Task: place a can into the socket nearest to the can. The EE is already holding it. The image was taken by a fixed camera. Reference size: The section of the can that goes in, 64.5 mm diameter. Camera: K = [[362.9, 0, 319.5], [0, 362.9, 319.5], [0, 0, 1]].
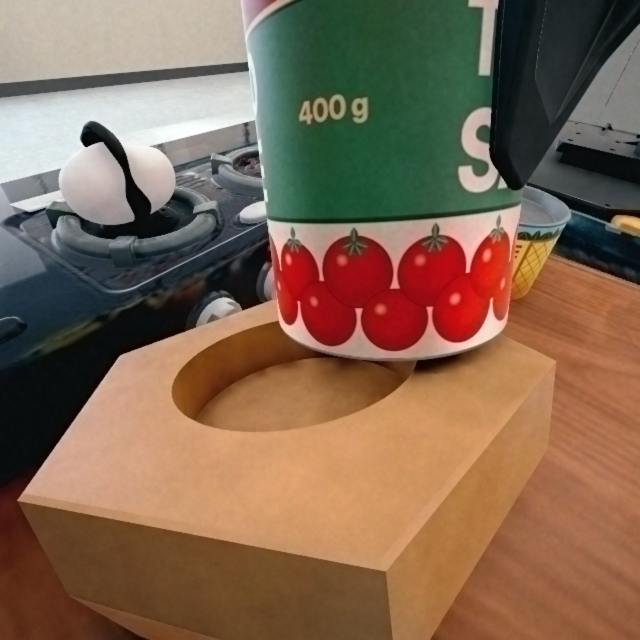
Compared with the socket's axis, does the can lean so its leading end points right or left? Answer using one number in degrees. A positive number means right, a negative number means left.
-4

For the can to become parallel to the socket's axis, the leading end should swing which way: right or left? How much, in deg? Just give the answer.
4° right

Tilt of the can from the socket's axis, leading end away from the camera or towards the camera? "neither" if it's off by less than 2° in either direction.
neither

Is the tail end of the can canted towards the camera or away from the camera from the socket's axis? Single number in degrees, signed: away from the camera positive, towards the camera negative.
-1

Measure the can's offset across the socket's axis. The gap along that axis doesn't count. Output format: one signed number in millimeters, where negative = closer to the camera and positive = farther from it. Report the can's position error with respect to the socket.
10.2

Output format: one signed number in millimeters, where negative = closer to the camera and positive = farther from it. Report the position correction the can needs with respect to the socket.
-10.2
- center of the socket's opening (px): (295, 356)
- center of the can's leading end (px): (386, 311)
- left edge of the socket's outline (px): (180, 369)
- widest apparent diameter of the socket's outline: 249 px
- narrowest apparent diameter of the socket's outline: 109 px
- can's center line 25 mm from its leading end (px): (386, 226)
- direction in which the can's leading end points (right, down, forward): [0.07, 0.93, 0.36]
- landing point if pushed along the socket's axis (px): (388, 331)
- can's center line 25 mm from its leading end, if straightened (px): (380, 226)
